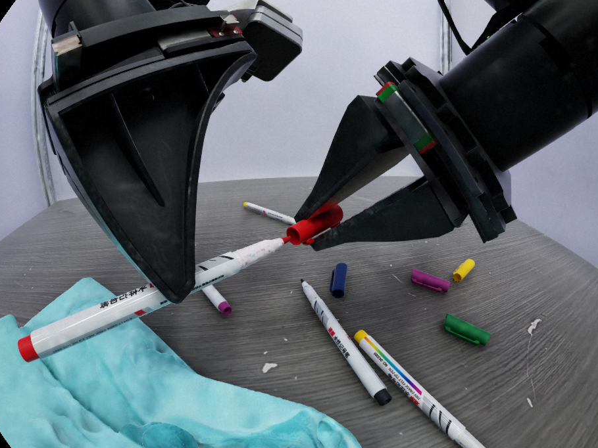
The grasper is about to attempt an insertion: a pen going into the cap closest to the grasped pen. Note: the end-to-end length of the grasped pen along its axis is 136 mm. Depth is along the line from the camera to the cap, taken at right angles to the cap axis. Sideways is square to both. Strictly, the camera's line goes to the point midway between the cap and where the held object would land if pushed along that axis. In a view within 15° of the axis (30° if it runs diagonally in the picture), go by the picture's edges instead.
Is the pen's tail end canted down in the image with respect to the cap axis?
No
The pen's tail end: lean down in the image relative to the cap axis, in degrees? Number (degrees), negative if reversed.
-4
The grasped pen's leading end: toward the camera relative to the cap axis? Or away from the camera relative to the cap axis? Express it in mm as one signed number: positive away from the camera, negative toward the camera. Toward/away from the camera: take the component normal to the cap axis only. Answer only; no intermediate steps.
0.3
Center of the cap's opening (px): [293, 236]
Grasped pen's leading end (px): [290, 237]
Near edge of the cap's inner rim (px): [298, 233]
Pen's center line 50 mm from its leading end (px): [206, 273]
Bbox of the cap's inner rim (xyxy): [287, 228, 299, 244]
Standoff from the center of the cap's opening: 1.7 mm
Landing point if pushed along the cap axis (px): [293, 236]
